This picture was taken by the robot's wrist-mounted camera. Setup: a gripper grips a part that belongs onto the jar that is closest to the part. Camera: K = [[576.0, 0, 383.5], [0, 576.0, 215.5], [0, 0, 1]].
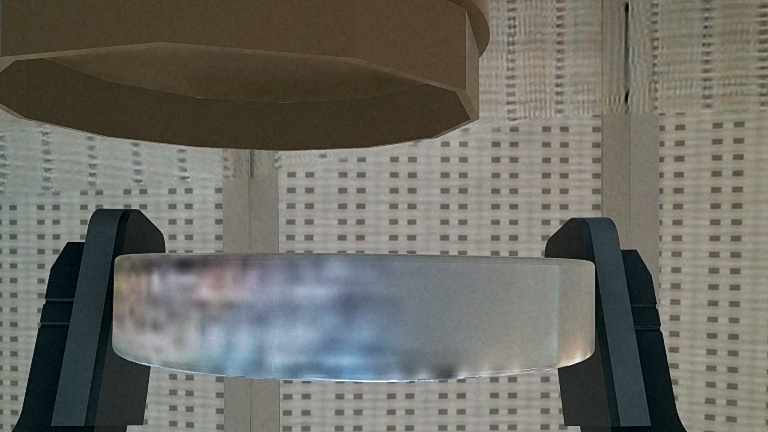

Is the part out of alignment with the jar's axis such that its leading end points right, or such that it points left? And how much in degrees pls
Right, 1°
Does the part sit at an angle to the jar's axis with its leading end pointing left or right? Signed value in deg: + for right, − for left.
+1
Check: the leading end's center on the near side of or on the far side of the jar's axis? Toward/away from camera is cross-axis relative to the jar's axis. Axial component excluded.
Far side
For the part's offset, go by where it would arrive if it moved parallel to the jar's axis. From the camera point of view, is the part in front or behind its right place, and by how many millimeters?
Behind, 11.3 mm
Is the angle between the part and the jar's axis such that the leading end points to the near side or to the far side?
Far side
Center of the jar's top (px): (248, 118)
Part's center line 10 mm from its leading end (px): (358, 314)
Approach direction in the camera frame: [0.00, -1.00, 0.03]
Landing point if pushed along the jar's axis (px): (359, 133)
